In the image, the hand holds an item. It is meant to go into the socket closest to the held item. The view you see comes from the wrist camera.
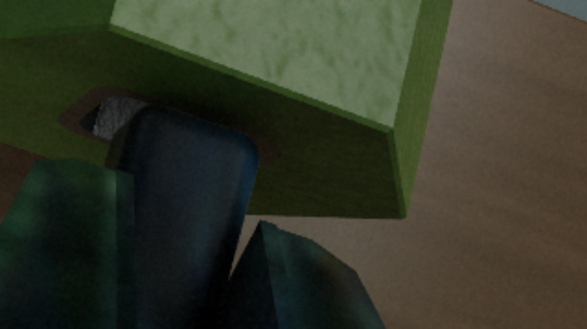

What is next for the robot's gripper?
Roll the item 3.8° clockwise, as seen from its rear end. Move the item 0.002 m left and 0.013 m farther from the camera. Then push it straight in.

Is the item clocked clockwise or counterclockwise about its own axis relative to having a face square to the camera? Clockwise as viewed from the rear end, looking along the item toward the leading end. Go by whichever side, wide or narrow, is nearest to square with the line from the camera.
Clockwise

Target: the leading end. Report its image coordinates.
(190, 129)

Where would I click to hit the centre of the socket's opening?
(166, 136)

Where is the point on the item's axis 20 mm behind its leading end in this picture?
(143, 293)

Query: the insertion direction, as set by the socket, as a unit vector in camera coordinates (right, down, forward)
[0.25, -0.91, 0.33]

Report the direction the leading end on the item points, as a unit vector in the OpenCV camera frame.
[0.26, -0.91, 0.33]

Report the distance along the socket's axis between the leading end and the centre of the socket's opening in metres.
0.002 m

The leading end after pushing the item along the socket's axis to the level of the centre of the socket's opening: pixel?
(194, 111)

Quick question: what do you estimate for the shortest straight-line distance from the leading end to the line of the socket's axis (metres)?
0.013 m
